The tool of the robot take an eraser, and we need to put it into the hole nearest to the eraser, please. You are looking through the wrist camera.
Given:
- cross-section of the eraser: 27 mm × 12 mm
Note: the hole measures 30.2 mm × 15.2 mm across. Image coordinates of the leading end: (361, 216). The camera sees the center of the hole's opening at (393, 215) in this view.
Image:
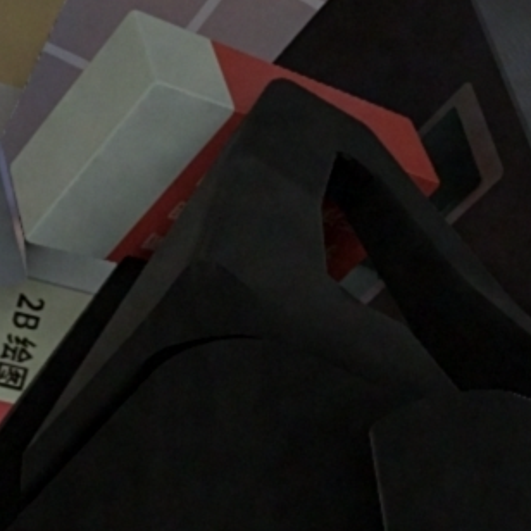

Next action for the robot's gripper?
Tilt the eraser's tail end 6 degrees up in the image and 9 degrees farther from the camera, pivoting on its leading end. Shift the eraser 2 mm up in the image and 1 mm closer to the camera. Then guide it straight in.
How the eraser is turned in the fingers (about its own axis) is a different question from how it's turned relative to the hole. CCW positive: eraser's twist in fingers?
-2°
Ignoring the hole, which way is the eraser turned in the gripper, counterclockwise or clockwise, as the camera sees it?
It's turned clockwise in the gripper.
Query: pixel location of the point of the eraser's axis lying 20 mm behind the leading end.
(244, 179)
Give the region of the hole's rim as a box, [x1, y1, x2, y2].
[314, 104, 482, 324]
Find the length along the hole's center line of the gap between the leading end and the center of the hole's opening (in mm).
4
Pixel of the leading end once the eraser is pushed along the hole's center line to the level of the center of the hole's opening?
(381, 225)
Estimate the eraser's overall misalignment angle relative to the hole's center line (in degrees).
11
